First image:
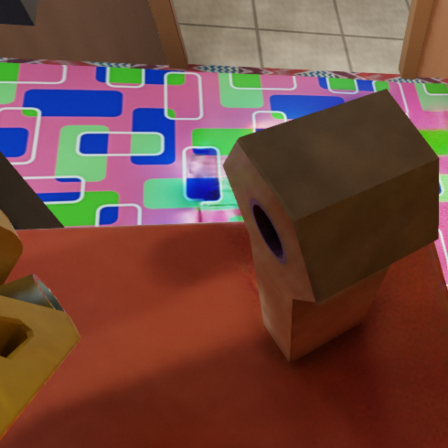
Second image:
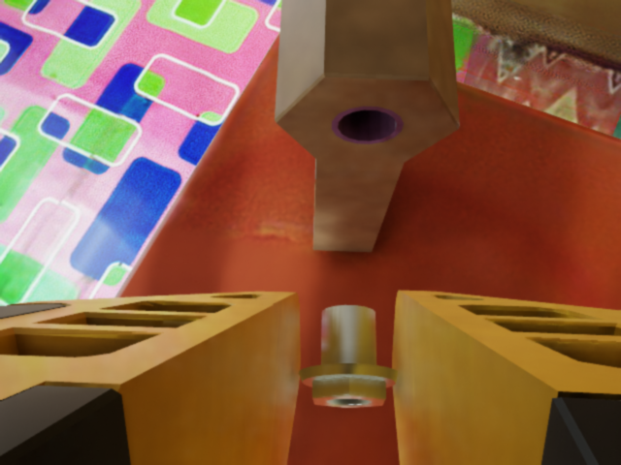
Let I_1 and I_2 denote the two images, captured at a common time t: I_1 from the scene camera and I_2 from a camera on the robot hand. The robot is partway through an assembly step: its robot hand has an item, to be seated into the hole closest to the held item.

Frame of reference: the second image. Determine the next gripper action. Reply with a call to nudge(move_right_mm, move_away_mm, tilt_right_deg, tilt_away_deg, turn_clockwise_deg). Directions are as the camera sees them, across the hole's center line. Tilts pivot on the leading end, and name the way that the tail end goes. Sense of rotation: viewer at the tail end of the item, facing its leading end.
nudge(2.9, 1.7, -1, 2, 0)
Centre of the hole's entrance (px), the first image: (268, 232)
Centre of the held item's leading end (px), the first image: (52, 299)
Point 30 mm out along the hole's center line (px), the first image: (88, 310)
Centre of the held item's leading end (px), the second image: (348, 312)
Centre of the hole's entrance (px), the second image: (367, 126)
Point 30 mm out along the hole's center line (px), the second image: (367, 296)
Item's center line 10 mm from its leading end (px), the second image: (348, 380)
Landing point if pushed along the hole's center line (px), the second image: (350, 121)
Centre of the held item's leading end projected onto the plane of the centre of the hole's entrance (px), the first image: (258, 214)
